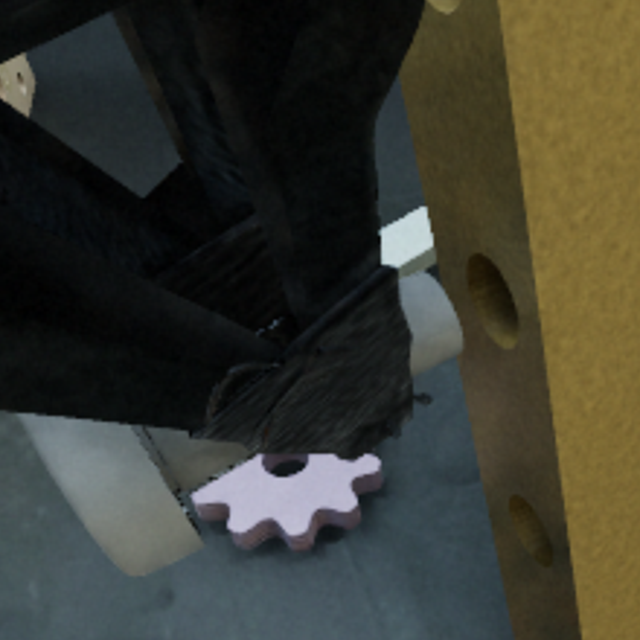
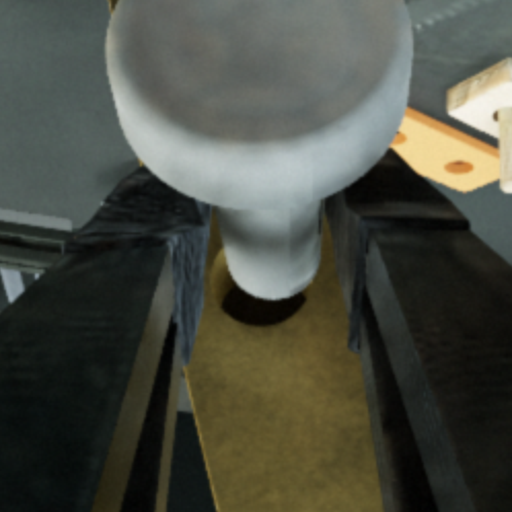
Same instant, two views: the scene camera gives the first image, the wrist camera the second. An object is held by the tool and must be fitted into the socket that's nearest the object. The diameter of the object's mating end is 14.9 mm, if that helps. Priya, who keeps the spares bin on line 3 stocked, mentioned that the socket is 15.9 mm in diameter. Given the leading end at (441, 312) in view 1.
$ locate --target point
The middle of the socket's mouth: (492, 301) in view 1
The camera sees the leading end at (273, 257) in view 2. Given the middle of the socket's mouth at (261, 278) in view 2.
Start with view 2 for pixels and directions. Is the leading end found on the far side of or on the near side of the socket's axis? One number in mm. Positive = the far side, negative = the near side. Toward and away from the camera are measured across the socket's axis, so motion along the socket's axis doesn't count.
0
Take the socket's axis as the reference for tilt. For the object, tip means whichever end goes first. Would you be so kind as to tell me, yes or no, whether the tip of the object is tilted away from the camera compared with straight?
No
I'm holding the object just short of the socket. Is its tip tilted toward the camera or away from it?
Toward the camera.
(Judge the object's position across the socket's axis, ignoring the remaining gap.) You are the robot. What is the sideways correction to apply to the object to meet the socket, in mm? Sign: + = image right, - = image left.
-2 mm
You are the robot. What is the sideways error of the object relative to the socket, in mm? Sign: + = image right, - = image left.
+2 mm
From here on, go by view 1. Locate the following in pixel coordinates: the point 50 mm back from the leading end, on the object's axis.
(113, 456)
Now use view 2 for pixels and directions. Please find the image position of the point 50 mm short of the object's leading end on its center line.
(260, 58)
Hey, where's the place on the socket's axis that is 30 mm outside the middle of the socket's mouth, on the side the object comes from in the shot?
(253, 200)
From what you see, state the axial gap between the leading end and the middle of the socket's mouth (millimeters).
8 mm
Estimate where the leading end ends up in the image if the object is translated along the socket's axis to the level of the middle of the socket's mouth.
(274, 275)
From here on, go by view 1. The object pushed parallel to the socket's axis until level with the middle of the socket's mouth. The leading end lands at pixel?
(485, 296)
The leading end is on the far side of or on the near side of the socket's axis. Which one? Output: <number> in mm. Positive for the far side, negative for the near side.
2
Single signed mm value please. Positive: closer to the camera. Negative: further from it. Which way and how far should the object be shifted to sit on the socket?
2
